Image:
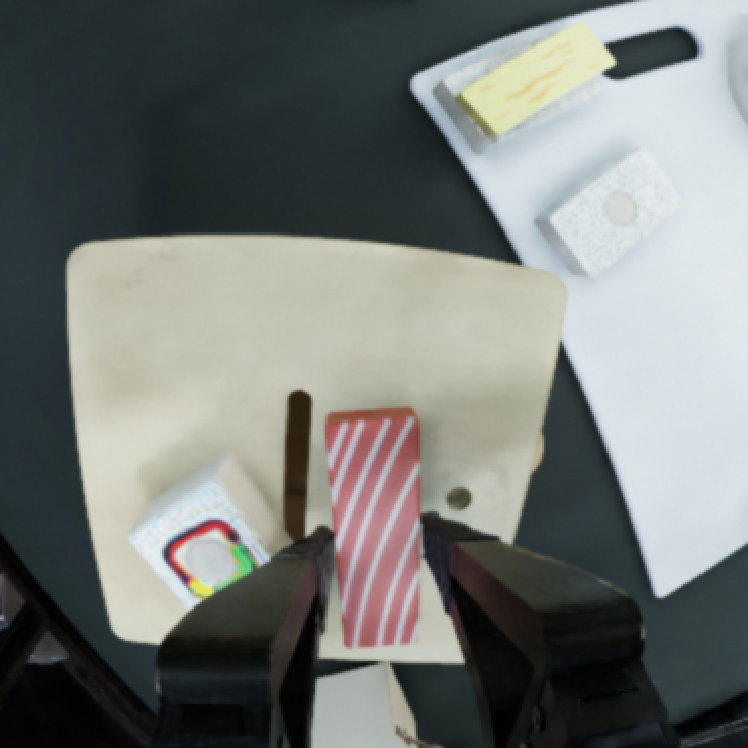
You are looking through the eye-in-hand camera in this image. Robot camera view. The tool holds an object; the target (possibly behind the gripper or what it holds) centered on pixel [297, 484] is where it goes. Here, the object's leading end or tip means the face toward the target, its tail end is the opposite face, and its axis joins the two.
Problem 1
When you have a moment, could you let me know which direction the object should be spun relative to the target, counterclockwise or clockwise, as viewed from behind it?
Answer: Clockwise

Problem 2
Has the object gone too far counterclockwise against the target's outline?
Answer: Yes

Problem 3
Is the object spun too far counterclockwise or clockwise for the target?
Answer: Counterclockwise

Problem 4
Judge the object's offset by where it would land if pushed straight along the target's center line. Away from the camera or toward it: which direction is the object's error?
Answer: Away from the camera.

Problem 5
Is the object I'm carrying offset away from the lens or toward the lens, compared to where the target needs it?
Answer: It's offset away from the lens.

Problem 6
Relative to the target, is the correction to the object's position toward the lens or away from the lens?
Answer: Toward the lens

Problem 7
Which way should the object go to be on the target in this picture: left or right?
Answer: left
